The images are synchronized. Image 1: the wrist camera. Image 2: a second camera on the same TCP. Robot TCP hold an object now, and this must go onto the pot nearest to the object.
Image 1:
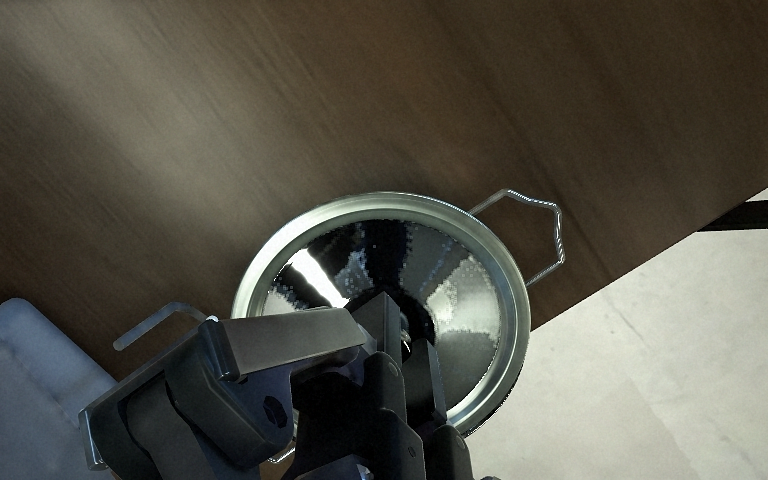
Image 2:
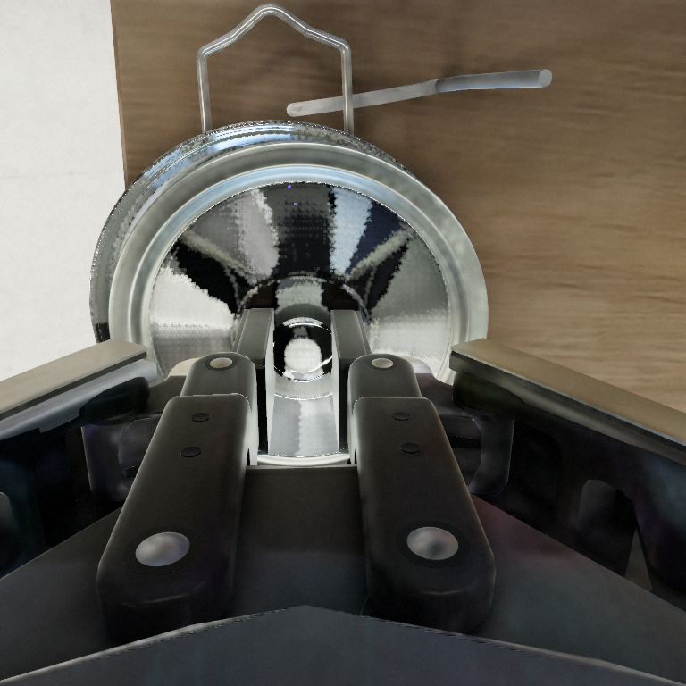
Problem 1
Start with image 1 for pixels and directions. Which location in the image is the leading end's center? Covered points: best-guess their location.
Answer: (382, 331)
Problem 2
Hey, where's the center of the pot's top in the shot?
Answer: (382, 346)
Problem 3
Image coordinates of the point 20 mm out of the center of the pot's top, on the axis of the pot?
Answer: (386, 381)
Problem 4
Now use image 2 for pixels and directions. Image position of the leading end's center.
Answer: (302, 333)
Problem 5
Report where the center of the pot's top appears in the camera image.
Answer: (282, 319)
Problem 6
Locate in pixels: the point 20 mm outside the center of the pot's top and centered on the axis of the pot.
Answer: (280, 351)
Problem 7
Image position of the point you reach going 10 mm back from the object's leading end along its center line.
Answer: (302, 349)
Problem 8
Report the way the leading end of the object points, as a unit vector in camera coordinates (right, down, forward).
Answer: [-0.06, -0.42, 0.90]
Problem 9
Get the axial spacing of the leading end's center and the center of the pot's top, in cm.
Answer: 0.08
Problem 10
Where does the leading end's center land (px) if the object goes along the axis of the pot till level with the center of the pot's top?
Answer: (302, 331)
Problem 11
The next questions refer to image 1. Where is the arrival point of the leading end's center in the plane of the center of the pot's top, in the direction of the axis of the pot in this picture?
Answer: (381, 330)
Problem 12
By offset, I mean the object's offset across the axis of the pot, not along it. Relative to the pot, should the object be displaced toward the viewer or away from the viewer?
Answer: Away from the viewer
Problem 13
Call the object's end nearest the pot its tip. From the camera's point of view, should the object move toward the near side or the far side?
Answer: Toward the far side.
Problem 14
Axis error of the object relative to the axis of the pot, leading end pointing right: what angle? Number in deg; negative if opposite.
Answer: -1
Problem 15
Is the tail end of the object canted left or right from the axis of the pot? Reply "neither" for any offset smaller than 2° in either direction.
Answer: neither
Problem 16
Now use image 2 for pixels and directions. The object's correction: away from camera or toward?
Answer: Toward the camera.
